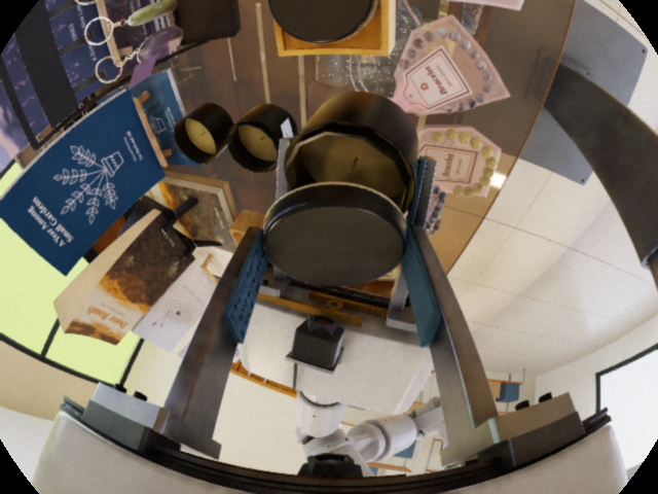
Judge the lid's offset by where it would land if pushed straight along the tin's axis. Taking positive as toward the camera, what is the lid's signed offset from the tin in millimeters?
-16.9 mm

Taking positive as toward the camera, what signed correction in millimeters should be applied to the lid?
+16.9 mm

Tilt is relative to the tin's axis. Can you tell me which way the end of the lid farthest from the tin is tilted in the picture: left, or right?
Right

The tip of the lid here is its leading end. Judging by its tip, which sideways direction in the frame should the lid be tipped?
Right
